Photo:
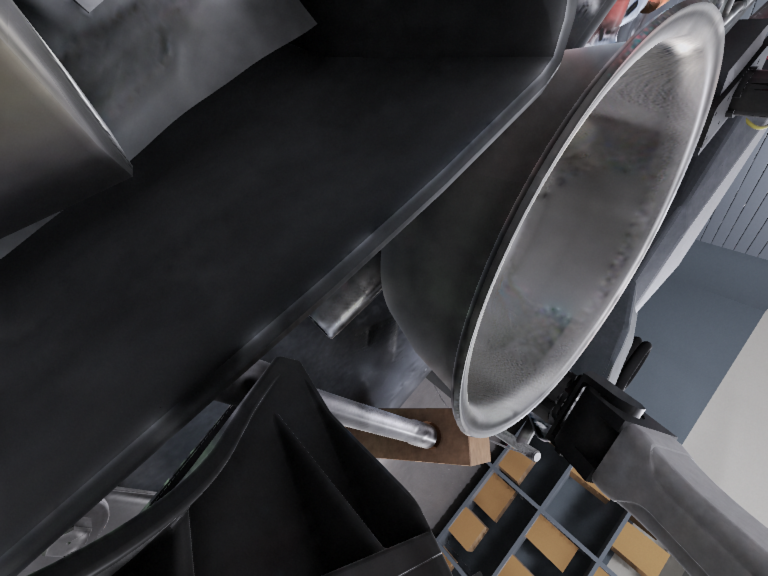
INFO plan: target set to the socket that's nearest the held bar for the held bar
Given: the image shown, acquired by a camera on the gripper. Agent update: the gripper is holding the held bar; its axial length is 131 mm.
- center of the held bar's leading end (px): [426, 435]
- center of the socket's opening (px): [428, 434]
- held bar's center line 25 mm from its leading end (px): [399, 427]
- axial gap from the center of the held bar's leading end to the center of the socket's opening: 3.0 mm
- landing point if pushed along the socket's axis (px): [429, 435]
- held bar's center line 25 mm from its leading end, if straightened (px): [404, 436]

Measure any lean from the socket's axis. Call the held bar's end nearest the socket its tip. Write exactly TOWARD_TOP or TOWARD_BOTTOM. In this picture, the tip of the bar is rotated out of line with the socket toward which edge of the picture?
TOWARD_BOTTOM

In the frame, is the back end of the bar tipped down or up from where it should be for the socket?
up

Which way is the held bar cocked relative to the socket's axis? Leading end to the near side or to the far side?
near side

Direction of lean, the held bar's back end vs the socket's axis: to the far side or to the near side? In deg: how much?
7° to the far side
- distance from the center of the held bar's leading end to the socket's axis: 0.6 mm
